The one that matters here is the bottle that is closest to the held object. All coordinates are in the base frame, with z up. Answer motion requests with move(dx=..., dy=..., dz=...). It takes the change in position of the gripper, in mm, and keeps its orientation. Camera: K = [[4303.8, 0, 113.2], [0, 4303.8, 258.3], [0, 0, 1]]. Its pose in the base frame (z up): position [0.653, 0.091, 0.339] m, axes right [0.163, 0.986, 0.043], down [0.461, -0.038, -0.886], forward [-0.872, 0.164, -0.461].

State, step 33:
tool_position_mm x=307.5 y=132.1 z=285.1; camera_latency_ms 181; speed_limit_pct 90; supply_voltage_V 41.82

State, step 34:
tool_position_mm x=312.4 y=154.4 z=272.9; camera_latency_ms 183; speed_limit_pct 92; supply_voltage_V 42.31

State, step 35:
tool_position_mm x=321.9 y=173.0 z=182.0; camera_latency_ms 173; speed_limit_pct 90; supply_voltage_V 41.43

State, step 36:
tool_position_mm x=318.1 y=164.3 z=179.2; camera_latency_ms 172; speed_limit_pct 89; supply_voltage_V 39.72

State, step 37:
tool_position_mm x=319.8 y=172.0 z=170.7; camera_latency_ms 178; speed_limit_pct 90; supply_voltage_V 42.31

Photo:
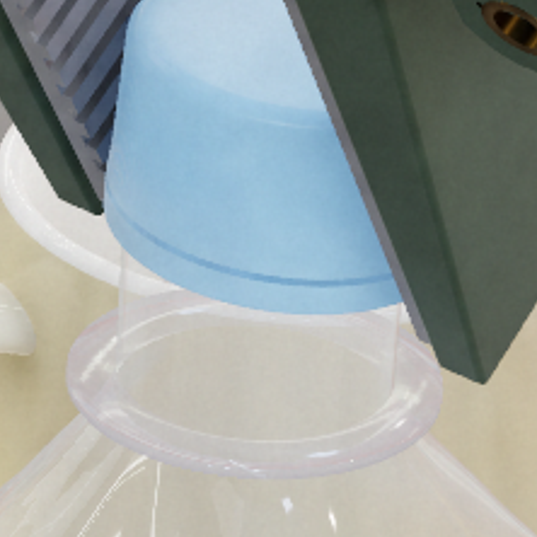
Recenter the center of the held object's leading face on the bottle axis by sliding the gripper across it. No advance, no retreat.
move(dx=1.0, dy=-1.6, dz=0.0)

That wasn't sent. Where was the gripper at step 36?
x=318.1 y=164.3 z=179.2

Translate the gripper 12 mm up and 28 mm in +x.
move(dx=28.0, dy=0.0, dz=12.0)
